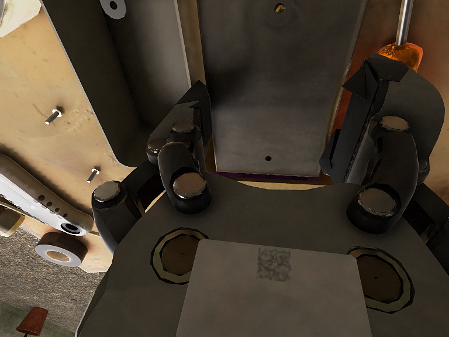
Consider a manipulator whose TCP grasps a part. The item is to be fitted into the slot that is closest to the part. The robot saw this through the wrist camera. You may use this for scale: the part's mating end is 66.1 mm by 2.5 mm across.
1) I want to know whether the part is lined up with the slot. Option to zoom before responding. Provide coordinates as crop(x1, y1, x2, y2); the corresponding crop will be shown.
crop(130, 0, 370, 240)
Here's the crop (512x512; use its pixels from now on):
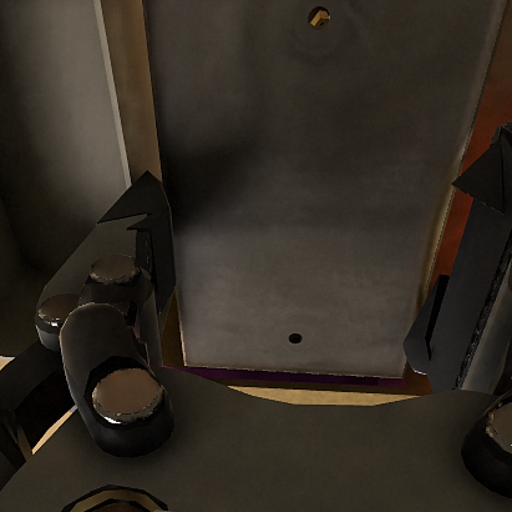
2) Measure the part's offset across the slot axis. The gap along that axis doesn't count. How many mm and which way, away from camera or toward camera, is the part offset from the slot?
1.5 mm away from the camera.
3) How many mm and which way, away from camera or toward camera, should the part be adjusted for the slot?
1.5 mm toward the camera.
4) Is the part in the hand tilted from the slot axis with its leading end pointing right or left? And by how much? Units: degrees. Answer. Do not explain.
left, 1°
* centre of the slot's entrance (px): (265, 375)
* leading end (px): (291, 370)
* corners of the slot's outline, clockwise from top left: (158, 366), (378, 376), (379, 385), (156, 375)
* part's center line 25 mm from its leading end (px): (296, 307)
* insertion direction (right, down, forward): [0.06, 0.71, 0.70]
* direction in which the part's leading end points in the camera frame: [0.05, 0.70, 0.71]
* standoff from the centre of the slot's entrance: 1.1 mm
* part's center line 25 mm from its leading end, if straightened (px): (295, 306)
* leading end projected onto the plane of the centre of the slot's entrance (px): (291, 373)
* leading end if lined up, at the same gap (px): (265, 373)
